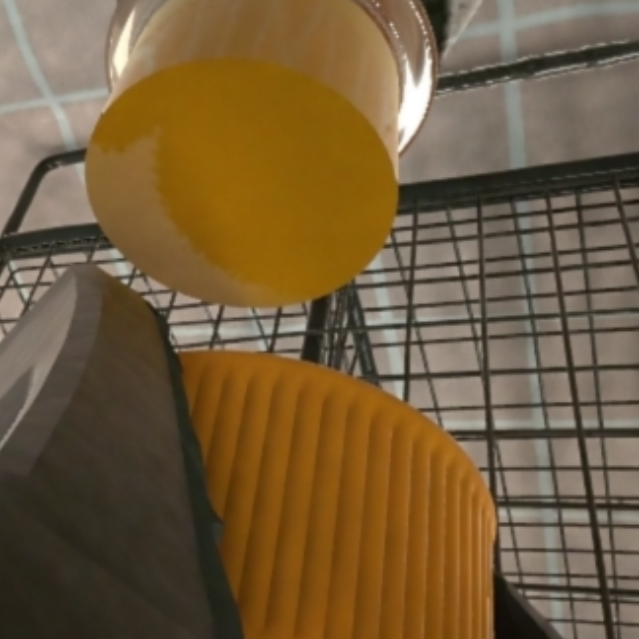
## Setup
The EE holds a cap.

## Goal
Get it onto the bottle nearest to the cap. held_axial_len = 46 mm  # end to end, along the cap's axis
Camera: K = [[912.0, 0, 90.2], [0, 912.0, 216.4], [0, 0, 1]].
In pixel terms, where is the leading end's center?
(257, 493)

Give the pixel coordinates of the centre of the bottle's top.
(235, 195)

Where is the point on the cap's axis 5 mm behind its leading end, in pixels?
(248, 555)

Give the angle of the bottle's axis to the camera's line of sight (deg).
38°

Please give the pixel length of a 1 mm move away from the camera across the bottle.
9.7

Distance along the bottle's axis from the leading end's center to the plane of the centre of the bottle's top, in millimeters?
19.3 mm

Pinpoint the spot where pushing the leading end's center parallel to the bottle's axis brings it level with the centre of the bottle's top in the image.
(284, 310)

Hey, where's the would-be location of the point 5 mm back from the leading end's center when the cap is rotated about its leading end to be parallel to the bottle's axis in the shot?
(248, 555)

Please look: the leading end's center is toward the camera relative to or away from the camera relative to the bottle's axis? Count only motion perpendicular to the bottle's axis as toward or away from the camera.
away

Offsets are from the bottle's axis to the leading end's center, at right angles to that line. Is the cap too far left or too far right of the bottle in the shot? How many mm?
Right, 5.8 mm

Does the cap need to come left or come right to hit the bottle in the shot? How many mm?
Left, 5.8 mm
